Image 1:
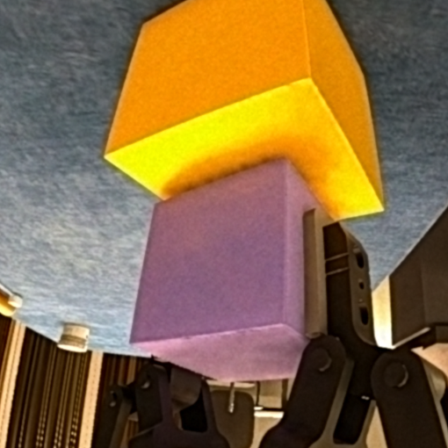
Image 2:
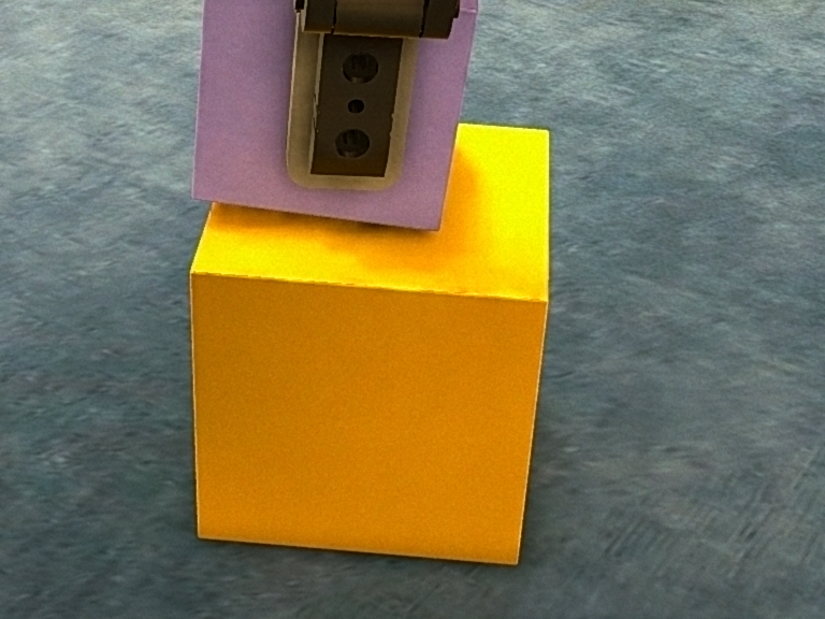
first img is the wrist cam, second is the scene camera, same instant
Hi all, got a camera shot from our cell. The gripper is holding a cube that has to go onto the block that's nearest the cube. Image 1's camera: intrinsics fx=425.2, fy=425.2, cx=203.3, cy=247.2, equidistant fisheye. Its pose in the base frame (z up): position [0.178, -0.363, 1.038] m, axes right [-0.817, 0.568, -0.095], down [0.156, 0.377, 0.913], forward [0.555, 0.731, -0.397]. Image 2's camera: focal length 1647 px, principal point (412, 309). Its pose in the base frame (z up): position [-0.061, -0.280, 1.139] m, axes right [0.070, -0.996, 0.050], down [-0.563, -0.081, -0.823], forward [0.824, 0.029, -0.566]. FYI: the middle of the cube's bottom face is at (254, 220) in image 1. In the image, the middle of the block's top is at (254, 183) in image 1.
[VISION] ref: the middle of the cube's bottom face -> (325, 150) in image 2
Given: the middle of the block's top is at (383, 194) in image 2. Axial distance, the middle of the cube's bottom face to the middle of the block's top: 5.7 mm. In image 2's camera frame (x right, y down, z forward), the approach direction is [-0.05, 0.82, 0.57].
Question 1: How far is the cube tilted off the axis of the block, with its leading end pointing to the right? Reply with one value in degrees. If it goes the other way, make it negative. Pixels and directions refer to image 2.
-5
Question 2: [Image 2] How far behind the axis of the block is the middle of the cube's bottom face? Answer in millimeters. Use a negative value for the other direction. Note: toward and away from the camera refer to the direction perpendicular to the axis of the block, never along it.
8
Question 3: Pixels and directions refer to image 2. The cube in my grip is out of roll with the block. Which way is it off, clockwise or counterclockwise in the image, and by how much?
Counterclockwise, by 2°.
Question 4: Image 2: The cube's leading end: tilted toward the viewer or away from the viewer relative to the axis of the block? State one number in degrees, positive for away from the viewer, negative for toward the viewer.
3
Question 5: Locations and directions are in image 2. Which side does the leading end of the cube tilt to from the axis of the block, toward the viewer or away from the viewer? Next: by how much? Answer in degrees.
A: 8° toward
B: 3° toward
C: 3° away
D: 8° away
C
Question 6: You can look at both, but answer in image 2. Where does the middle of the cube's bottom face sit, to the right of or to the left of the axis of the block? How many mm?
12 mm left
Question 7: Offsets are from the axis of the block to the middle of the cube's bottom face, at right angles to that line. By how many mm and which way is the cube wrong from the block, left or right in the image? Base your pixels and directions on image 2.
12 mm left
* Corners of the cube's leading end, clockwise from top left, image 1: (153, 203), (285, 154), (346, 237), (233, 264)
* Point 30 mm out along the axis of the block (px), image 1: (249, 270)
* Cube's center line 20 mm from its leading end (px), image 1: (251, 271)
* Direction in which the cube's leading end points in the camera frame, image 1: [0.10, -0.87, 0.49]
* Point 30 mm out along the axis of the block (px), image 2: (389, 64)
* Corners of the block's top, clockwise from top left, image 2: (243, 105), (549, 129), (549, 301), (188, 271)
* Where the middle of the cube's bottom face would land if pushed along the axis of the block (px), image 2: (325, 173)
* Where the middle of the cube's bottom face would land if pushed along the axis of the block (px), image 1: (255, 205)
